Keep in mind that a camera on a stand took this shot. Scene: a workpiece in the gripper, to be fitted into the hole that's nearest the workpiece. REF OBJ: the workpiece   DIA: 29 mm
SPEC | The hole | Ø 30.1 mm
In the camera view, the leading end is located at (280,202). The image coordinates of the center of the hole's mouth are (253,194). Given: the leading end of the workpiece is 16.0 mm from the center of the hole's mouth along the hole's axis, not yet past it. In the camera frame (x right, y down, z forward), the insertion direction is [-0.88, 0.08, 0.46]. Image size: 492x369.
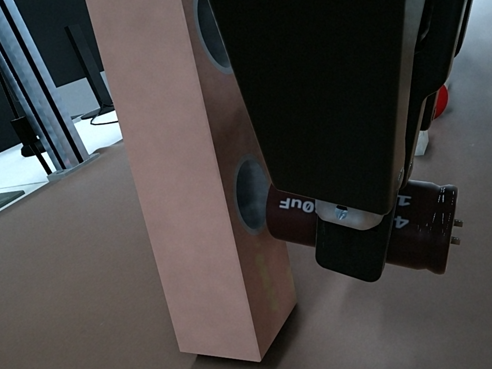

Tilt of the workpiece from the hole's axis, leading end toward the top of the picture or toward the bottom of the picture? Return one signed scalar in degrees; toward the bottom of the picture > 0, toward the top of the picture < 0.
-13

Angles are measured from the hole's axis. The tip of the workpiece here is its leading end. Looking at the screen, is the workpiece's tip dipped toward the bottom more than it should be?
No

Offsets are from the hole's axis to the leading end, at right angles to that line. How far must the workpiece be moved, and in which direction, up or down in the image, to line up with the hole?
4.2 mm up

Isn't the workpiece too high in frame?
No

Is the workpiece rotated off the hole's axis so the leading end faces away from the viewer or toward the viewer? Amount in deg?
1 degree away

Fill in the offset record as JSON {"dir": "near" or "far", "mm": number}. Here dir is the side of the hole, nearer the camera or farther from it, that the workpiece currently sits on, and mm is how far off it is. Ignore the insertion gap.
{"dir": "near", "mm": 8.7}

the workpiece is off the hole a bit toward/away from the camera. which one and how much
toward, 8.7 mm
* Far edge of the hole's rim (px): (268,193)
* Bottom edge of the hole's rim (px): (256,229)
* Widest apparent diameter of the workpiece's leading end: 74 px
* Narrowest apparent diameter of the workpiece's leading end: 29 px
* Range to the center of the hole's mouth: 16.9 cm
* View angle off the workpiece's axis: 67 degrees
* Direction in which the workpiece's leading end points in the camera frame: [-0.87, -0.14, 0.48]
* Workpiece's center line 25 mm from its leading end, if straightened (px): (344,197)
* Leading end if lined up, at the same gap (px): (288,191)
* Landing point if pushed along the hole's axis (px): (244,204)
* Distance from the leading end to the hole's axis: 9.6 mm
